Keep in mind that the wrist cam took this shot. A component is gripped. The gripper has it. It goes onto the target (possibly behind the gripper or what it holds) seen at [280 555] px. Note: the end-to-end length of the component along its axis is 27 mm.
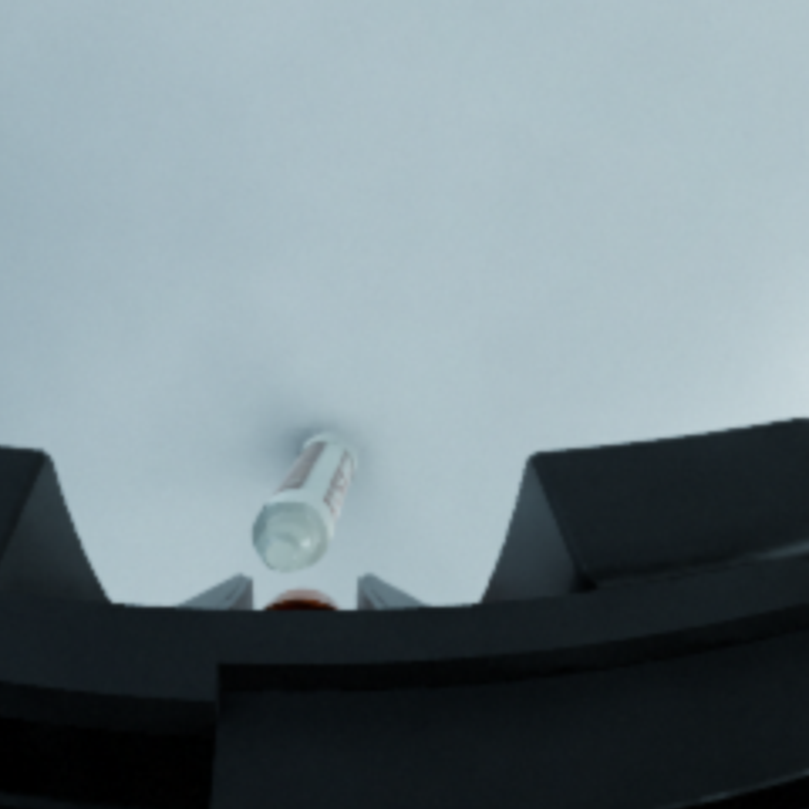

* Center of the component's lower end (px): (305, 626)
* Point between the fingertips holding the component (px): (300, 594)
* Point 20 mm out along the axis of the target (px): (268, 585)
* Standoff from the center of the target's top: 29.2 mm
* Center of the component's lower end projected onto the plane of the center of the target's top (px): (317, 577)

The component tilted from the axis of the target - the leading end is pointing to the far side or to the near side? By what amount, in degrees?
Unclear from this view: somewhere between 8° to the near side and 27° to the far side. A closer look or another angle would help.

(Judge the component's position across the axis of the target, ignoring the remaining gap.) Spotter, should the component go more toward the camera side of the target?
Yes

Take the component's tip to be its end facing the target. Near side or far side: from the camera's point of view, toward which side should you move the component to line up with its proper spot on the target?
Near side
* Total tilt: 8°
